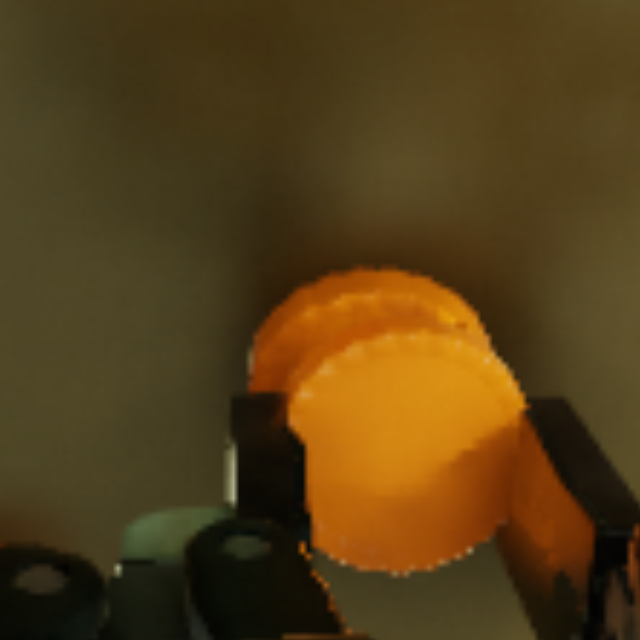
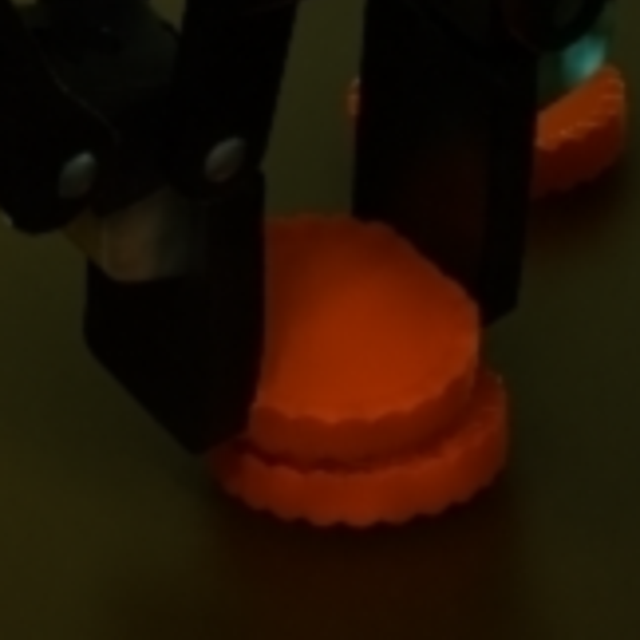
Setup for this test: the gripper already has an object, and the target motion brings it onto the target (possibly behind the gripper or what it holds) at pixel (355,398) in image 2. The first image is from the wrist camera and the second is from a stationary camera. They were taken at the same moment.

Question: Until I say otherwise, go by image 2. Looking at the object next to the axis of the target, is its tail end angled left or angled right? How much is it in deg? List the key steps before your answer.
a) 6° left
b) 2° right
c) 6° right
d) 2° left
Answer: Leading end at [324, 359]
10 mm back along its center line: [330, 289]
If it were straight, that would be at [321, 275]
The difference has a component of 9.3 px right
At about 9.54 px/mm, that's 9.3 / 9.54 = 1.0 mm
Its tail end leans asin(1.0 / 10) = 6° that way, so its leading end points left
Answer: c
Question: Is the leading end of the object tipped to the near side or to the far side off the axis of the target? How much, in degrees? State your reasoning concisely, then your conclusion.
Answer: If it were straight, the object would be seen about 61° from end-on
It's seen about 47° from end-on
Its tail end leans 61 - 47 = 14° to the near side, so its leading end points to the far side
Answer: 14° to the far side
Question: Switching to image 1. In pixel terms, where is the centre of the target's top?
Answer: [372, 402]
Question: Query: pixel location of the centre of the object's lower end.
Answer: [397, 436]
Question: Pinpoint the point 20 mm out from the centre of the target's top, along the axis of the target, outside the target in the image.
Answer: [379, 505]
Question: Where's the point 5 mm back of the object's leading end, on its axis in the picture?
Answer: [403, 452]
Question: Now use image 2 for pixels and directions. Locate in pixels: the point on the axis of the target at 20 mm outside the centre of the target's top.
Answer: [350, 231]
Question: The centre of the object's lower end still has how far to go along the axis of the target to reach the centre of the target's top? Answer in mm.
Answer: 5.2 mm
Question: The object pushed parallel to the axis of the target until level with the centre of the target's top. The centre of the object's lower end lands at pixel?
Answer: [325, 402]
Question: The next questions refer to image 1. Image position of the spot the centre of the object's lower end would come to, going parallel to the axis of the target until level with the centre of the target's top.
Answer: [395, 411]
